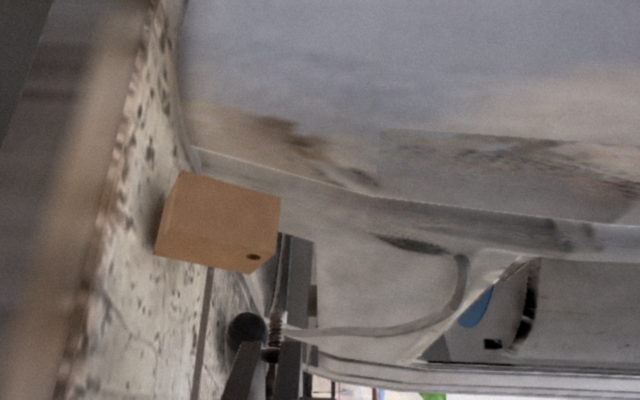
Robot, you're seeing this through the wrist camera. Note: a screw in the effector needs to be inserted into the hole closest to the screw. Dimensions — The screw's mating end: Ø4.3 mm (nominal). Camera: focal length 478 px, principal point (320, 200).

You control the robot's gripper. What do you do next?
Swing the screw's rear end 8° away from the camera, pivoting on its leading end. Shift the screw 9.7 mm left and 1.9 mm away from the camera. Then push it straight in.
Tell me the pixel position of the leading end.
(276, 310)
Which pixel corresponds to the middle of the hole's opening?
(253, 257)
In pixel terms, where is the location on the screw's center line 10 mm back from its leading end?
(274, 339)
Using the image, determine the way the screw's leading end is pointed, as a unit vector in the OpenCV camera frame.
[0.02, -0.80, 0.60]
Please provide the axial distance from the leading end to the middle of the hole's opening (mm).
18.8
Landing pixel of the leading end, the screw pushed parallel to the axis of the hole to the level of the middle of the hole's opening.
(281, 257)
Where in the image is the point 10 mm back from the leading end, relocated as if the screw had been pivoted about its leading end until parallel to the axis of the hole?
(273, 340)
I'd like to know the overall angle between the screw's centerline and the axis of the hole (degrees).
8
